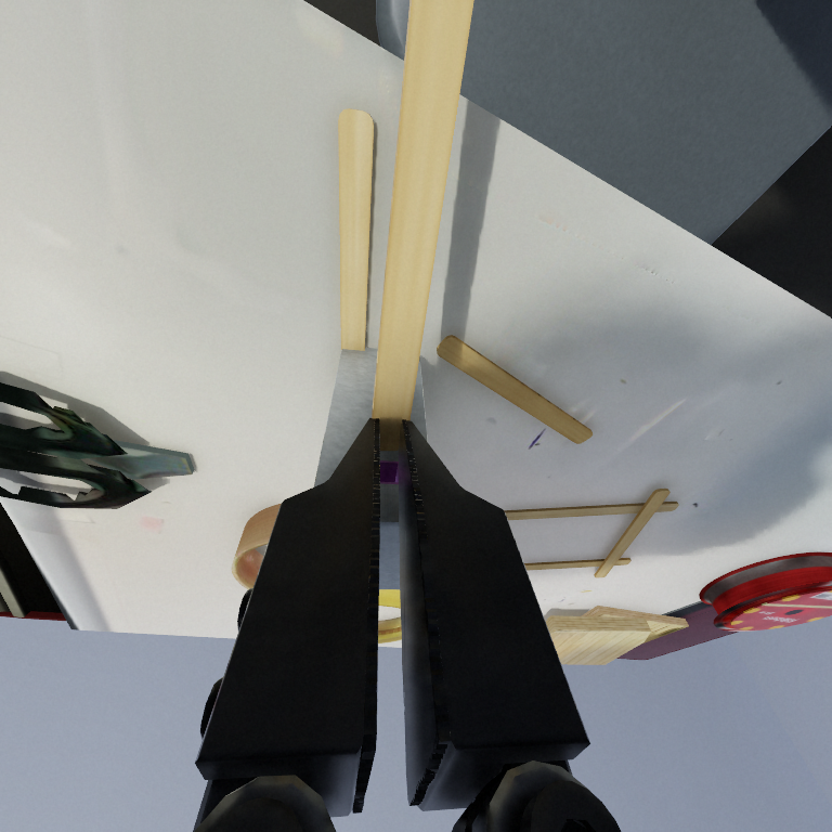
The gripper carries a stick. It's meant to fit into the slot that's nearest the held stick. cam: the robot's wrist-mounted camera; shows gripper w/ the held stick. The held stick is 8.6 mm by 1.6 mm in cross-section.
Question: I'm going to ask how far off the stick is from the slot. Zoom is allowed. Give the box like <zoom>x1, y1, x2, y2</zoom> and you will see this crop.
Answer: <zoom>270, 320, 490, 540</zoom>
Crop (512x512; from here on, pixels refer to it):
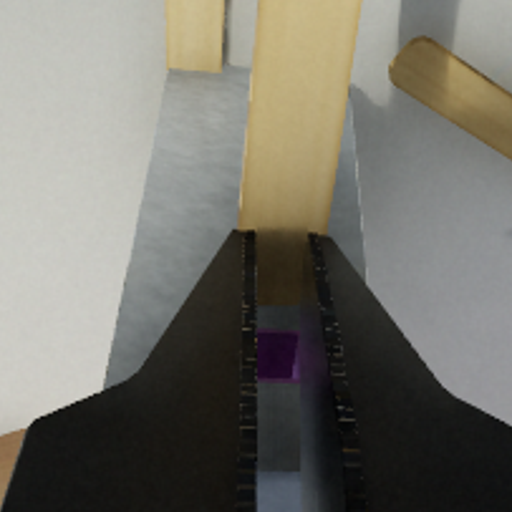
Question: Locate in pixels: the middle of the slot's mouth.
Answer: [238, 353]
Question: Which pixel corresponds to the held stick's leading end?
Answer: [273, 301]
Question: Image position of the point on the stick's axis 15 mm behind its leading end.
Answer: [289, 168]
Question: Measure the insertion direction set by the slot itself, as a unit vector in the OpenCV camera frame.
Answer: [-0.13, 0.73, 0.67]
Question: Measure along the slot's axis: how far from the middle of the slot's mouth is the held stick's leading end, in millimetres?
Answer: 9.2 mm
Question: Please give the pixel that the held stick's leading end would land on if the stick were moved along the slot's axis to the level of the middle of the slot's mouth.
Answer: [266, 357]
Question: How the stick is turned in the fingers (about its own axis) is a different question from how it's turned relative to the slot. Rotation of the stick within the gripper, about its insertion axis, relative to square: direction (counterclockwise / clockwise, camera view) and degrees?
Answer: counterclockwise, 7°
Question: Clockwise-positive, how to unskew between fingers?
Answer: +7°
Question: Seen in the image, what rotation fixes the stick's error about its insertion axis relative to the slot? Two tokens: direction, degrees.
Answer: clockwise 7
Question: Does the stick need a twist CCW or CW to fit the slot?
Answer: It needs a 7° twist CW.
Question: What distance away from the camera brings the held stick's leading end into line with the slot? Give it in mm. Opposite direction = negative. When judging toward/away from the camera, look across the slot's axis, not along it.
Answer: +0.3
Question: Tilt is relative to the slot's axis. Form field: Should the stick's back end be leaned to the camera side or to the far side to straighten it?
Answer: The back end should be leaned 14° to the camera side.
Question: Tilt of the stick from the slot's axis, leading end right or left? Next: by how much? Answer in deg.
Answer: 0°
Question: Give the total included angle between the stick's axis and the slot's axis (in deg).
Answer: 14°
